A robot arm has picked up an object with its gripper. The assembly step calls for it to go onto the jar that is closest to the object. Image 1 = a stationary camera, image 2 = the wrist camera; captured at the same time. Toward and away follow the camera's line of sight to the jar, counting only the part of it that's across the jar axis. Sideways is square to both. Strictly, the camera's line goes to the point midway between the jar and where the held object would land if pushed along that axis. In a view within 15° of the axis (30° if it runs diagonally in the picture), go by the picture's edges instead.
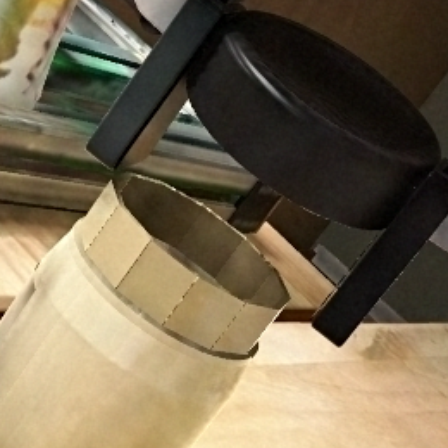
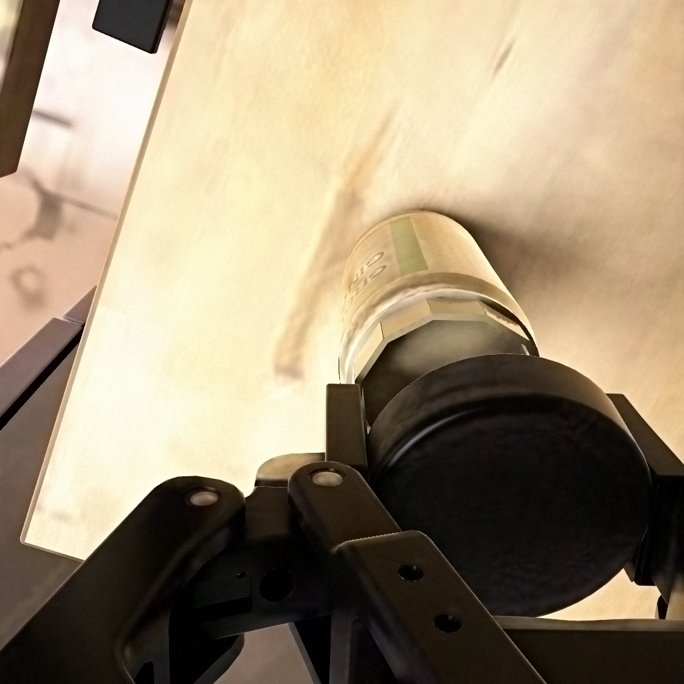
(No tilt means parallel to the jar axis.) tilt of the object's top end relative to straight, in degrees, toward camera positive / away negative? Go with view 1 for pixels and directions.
+7°
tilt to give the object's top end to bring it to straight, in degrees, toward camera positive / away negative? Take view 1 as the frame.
-7°
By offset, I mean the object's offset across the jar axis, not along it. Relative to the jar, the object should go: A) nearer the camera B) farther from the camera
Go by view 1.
B
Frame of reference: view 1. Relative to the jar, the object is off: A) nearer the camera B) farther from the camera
A
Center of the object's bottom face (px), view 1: [292, 148]
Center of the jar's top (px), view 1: [201, 238]
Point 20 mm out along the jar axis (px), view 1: [260, 158]
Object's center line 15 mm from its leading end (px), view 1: [337, 86]
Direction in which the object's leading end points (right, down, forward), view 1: [-0.50, 0.73, 0.47]
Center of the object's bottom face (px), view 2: [491, 467]
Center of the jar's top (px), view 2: [451, 407]
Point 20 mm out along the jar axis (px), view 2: [465, 451]
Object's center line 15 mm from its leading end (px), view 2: [507, 521]
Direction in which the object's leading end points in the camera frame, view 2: [-0.01, -0.45, 0.89]
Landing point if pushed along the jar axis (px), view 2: [469, 409]
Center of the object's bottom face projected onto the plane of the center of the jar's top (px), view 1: [216, 251]
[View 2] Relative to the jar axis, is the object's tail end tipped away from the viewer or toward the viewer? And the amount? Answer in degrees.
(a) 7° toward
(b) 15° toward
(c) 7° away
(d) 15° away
c
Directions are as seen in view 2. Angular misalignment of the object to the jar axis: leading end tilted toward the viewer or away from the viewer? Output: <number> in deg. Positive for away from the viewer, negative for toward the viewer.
-7
